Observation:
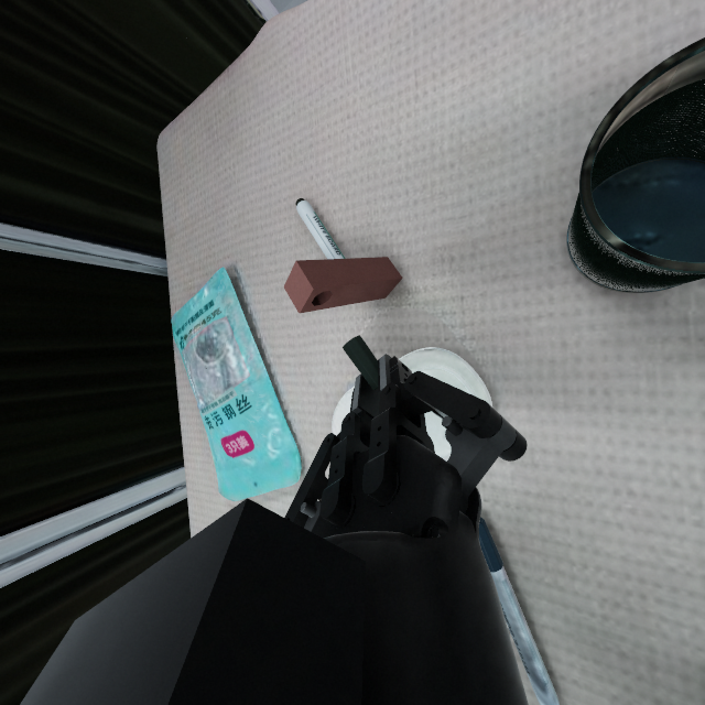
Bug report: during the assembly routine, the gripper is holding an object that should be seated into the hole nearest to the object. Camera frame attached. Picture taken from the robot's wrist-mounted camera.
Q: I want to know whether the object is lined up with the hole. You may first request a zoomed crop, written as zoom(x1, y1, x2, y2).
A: zoom(300, 260, 440, 400)
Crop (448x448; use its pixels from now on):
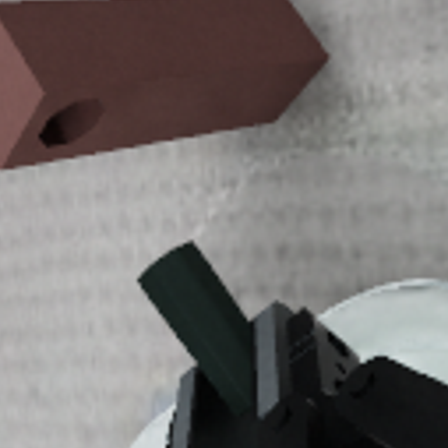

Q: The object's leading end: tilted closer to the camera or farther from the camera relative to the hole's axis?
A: closer

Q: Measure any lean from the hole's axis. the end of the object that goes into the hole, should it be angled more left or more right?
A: right

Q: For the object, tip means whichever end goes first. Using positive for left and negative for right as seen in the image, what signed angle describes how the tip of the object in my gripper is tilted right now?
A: 3.6°
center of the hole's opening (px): [72, 123]
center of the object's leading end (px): [165, 261]
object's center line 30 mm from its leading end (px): [245, 374]
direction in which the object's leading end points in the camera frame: [-0.57, -0.80, 0.17]
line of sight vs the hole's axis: 63.1°

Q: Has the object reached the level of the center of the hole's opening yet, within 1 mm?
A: no
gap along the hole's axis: 40.4 mm
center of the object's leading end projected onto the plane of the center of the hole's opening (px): [77, 118]
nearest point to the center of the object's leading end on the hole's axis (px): [160, 266]
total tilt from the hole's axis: 6.4°
